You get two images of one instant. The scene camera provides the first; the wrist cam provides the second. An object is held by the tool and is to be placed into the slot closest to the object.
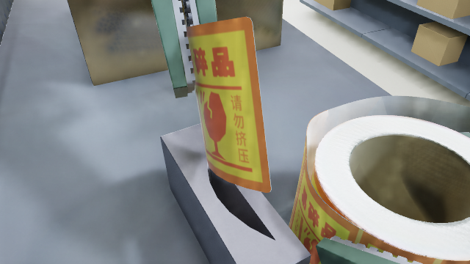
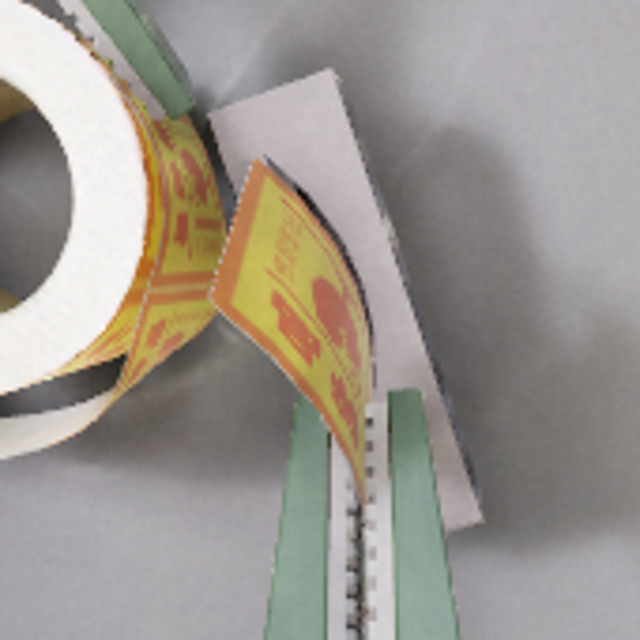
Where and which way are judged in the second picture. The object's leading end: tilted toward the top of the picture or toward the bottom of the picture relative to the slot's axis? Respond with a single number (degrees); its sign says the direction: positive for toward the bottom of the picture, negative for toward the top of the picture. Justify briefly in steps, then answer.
Leading end at (335, 292)
50 mm back along its center line: (321, 464)
If it were straight, that would be at (295, 311)
The difference has a component of 157.2 px toward the bottom of the picture
At about 8.15 px/mm, that's 157.2 / 8.15 = 19.3 mm
Its rear end leans asin(19.3 / 50) = 23° that way, so its leading end points toward the top of the picture
=> -23

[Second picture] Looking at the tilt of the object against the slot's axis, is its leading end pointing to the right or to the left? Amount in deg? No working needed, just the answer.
3° left
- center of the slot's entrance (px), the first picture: (227, 192)
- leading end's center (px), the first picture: (225, 171)
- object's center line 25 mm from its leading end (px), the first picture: (215, 105)
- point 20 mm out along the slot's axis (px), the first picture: (225, 154)
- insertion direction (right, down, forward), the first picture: [0.02, 0.78, 0.62]
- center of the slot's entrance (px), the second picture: (338, 292)
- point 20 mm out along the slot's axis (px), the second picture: (327, 298)
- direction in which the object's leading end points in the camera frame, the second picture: [0.00, -0.49, 0.87]
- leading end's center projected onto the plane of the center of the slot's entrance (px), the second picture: (341, 289)
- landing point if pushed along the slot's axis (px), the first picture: (226, 194)

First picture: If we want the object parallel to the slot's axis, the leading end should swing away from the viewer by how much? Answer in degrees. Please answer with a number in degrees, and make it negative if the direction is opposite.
22
